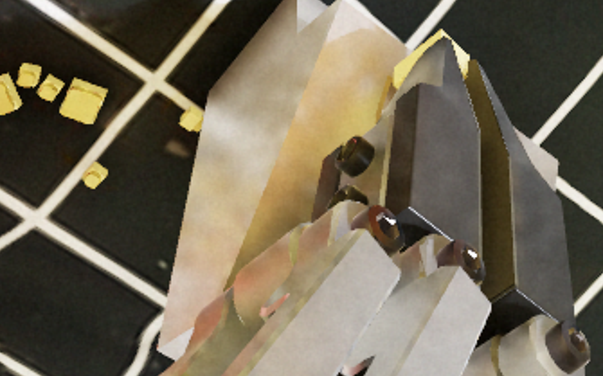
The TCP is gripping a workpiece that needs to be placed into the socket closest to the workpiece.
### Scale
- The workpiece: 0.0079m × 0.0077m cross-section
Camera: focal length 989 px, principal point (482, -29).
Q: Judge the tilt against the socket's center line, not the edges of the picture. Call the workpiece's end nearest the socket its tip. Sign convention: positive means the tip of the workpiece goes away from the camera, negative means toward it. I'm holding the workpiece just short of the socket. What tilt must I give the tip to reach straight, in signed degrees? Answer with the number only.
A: 18
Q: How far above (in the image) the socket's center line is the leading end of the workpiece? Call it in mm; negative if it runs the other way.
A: 3.4
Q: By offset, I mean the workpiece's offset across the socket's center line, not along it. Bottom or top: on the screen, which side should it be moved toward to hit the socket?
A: bottom
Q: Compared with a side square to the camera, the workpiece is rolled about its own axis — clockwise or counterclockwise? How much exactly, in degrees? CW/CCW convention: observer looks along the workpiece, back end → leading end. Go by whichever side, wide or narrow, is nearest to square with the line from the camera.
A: 25° counterclockwise
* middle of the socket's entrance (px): (405, 116)
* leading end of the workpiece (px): (408, 91)
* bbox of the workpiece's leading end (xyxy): [393, 66, 423, 116]
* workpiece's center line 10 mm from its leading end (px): (449, 58)
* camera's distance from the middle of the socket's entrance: 18.4 cm
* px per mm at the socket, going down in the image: 5.5
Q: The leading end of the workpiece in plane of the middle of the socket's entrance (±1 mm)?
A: no
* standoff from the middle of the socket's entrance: 4.4 mm
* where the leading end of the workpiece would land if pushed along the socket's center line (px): (393, 102)
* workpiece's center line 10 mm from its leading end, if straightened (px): (443, 65)
